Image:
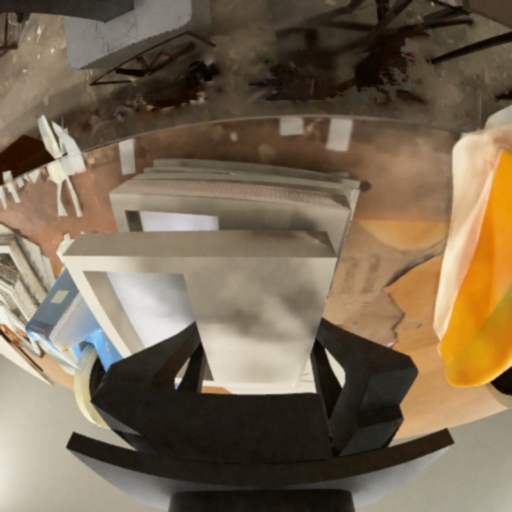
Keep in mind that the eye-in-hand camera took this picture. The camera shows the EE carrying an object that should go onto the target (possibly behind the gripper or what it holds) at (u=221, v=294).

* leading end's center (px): (205, 317)
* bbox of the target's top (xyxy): [107, 192, 353, 359]
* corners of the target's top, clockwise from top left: (107, 192), (353, 211), (306, 359), (154, 335)
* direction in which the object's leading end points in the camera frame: [0.01, -0.61, 0.79]
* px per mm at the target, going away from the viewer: 1.2
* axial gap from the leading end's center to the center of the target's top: 9.6 mm
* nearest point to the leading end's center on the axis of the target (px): (217, 306)
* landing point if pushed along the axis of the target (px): (209, 305)

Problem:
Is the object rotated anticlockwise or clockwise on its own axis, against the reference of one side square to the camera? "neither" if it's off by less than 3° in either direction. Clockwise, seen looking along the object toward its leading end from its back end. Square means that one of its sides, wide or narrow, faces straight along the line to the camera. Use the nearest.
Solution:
anticlockwise

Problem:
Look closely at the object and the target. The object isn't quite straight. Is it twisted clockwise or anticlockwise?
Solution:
anticlockwise

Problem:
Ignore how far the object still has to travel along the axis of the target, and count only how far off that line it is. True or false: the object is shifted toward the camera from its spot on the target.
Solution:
False

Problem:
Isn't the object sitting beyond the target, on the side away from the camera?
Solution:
Yes

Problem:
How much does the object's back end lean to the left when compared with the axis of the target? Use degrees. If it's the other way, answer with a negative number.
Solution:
-7

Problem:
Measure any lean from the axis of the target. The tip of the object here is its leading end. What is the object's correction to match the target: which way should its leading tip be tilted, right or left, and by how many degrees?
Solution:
Right, 7 degrees
